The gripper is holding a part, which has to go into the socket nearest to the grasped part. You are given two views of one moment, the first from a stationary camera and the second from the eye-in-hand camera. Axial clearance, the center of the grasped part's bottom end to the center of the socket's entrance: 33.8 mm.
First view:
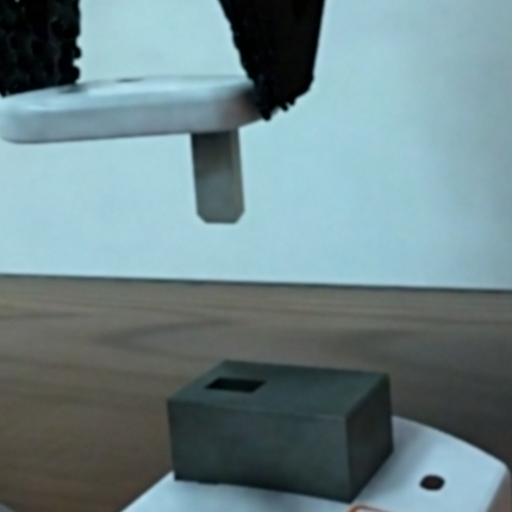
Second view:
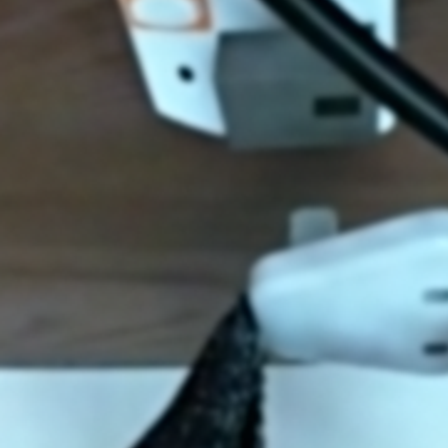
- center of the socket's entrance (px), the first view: (235, 384)
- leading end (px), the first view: (221, 222)
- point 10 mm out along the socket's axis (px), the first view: (230, 335)
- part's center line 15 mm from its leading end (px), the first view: (215, 140)
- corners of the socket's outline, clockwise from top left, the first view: (202, 388), (219, 377), (267, 381), (252, 393)
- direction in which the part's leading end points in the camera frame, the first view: [0.07, 0.97, 0.22]
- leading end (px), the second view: (314, 211)
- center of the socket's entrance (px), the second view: (336, 106)
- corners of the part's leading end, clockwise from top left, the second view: (293, 206), (333, 205), (335, 216), (296, 218)
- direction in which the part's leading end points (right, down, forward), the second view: [0.00, -0.82, 0.58]
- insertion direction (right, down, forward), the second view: [-0.03, -0.84, 0.54]
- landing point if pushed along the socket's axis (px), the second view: (314, 83)
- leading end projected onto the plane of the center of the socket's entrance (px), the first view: (236, 401)

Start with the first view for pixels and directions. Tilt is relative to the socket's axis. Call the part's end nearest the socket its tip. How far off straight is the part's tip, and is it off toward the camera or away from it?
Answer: 3°, away from the camera

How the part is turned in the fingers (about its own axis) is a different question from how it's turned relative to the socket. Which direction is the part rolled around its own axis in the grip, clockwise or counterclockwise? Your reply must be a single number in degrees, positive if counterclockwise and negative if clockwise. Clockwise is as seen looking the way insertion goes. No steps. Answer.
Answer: 2

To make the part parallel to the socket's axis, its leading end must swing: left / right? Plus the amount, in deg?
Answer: 0°

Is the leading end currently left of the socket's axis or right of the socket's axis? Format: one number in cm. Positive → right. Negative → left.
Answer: 0.0

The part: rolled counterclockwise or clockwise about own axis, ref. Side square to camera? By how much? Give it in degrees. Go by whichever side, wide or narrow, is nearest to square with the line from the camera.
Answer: 26° clockwise

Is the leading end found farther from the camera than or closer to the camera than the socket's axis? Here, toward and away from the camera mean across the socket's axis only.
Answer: closer

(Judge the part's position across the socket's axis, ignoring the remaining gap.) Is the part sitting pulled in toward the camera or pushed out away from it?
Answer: Pulled in toward the camera, 9 mm.

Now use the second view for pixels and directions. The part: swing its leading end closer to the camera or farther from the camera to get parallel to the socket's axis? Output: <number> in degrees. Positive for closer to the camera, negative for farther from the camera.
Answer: 3
